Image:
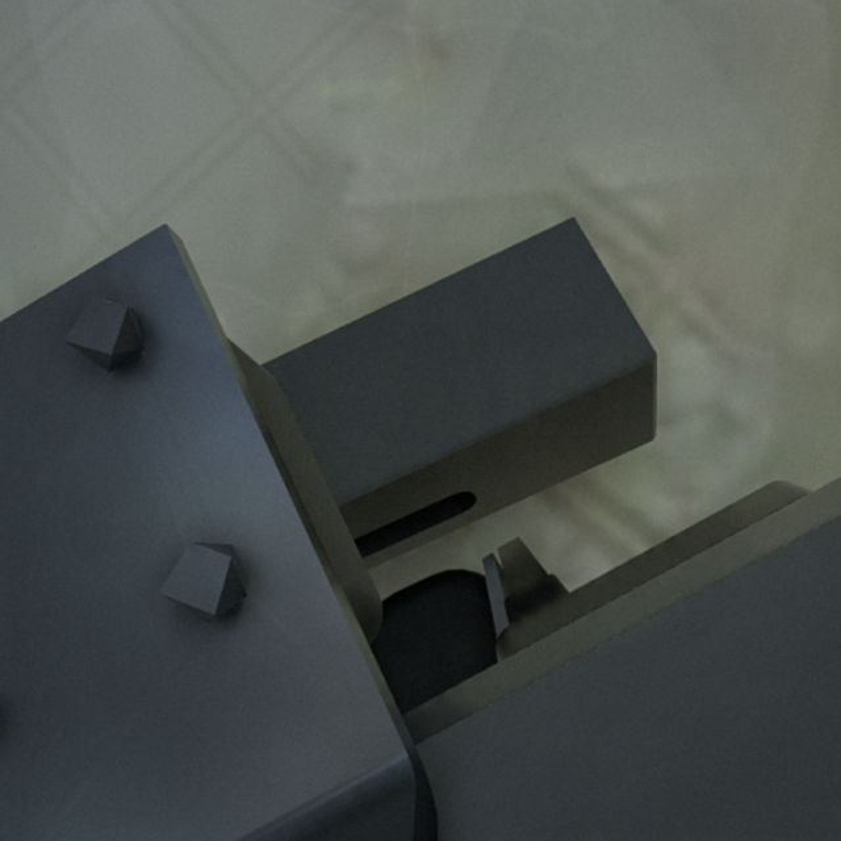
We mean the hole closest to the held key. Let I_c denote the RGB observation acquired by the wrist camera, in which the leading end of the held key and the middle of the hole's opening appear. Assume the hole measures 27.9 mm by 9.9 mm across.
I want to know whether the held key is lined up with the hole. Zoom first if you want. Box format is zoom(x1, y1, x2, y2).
zoom(220, 460, 530, 770)
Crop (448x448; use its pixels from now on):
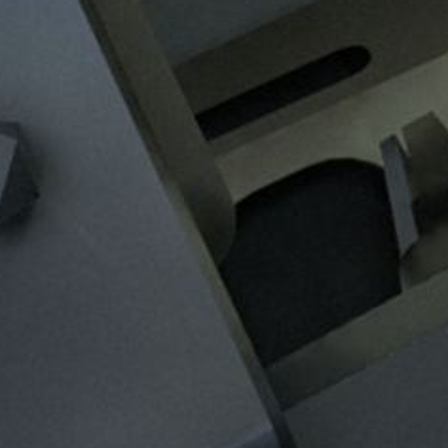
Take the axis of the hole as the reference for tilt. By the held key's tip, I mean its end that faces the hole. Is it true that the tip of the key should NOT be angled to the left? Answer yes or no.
yes
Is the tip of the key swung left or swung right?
It's swung left.
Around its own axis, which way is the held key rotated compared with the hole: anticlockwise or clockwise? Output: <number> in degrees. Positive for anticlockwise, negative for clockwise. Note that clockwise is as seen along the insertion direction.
-4
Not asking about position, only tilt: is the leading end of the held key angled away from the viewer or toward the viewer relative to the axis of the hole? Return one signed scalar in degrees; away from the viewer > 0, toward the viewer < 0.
-5
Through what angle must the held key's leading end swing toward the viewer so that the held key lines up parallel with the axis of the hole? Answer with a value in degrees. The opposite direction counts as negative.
-5
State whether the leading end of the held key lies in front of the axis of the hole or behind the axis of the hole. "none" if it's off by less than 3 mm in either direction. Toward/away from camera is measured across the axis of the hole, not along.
Behind
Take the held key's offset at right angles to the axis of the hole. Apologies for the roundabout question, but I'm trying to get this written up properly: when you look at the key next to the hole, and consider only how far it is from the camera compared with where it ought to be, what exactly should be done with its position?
Move it closer to the camera
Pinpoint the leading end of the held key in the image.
(283, 178)
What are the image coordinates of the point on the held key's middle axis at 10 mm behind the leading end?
(317, 258)
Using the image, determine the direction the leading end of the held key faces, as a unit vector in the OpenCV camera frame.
[-0.39, -0.84, 0.36]
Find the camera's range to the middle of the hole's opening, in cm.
14.4 cm
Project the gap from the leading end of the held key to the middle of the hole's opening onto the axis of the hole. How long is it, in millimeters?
7.2 mm
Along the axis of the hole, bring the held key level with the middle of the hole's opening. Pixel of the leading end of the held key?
(263, 124)
